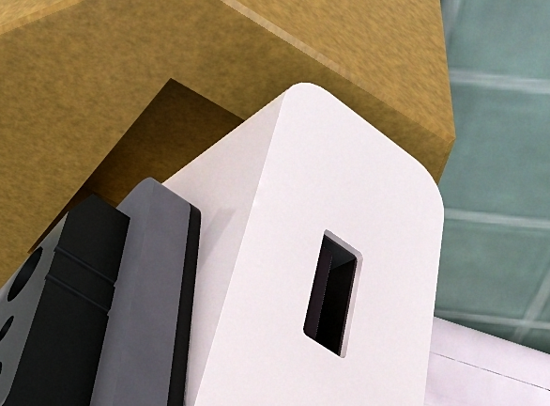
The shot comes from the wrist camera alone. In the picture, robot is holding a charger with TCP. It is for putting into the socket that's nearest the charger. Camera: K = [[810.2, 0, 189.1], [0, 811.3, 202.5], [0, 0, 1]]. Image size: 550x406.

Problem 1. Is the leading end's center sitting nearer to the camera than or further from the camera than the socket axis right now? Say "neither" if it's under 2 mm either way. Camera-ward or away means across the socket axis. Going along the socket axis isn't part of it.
Nearer

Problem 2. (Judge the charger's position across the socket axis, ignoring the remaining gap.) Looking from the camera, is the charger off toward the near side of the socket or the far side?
Near side

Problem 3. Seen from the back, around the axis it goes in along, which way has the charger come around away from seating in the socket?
Clockwise

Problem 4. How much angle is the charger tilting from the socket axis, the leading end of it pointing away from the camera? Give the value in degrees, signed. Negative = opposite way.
-5
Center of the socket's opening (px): (163, 215)
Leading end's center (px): (248, 204)
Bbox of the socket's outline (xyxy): [26, 77, 330, 314]
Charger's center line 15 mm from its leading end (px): (222, 292)
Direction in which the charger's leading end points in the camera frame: [0.27, -0.76, 0.59]
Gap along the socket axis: 10.4 mm
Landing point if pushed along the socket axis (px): (254, 152)
